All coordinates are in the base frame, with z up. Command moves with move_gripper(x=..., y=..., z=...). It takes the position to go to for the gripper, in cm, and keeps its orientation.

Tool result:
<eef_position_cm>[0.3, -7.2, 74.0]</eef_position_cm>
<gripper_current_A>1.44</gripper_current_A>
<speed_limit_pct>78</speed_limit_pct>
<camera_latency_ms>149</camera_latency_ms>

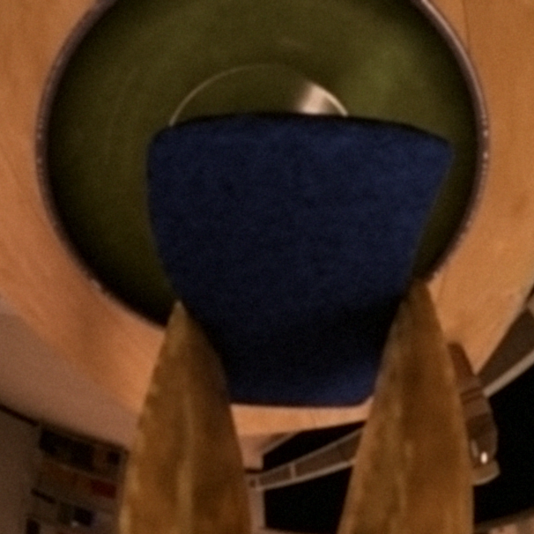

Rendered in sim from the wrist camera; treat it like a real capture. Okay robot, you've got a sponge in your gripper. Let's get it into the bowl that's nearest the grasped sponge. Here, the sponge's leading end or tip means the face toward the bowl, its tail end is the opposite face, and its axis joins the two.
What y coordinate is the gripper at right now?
-7.2

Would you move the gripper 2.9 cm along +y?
move_gripper(x=0.3, y=-4.3, z=74.0)

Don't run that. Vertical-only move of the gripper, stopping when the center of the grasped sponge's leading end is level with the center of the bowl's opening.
move_gripper(x=0.3, y=-7.2, z=71.4)
